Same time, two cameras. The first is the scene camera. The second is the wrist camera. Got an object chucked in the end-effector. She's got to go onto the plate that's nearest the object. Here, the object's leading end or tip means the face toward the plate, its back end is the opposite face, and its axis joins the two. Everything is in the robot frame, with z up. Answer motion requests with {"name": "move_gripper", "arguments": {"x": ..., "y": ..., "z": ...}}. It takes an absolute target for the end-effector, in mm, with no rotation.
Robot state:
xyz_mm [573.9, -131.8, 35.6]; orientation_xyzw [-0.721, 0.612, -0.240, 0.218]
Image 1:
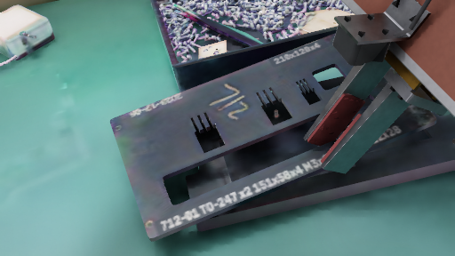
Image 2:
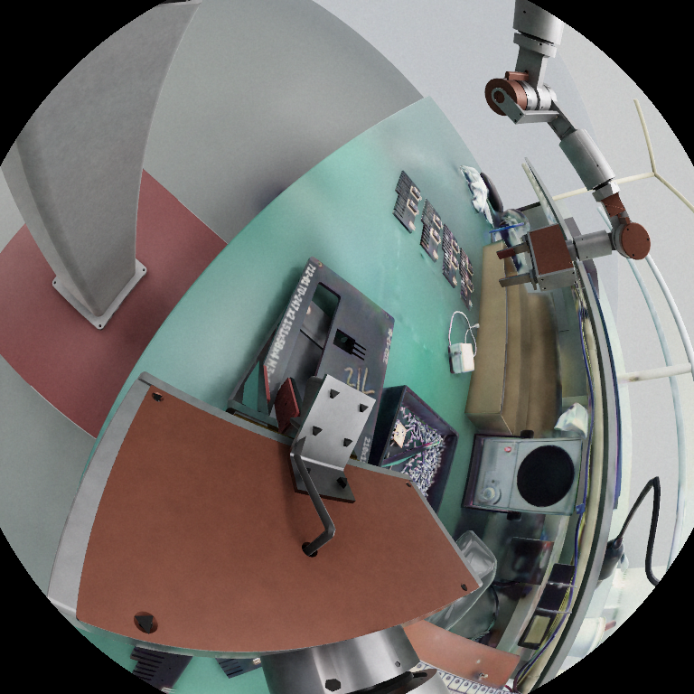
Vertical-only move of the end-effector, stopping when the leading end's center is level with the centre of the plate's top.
{"name": "move_gripper", "arguments": {"x": 573.9, "y": -131.8, "z": 14.2}}

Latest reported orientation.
[-0.721, 0.612, -0.240, 0.218]

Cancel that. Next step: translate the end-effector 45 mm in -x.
{"name": "move_gripper", "arguments": {"x": 528.9, "y": -131.8, "z": 35.6}}
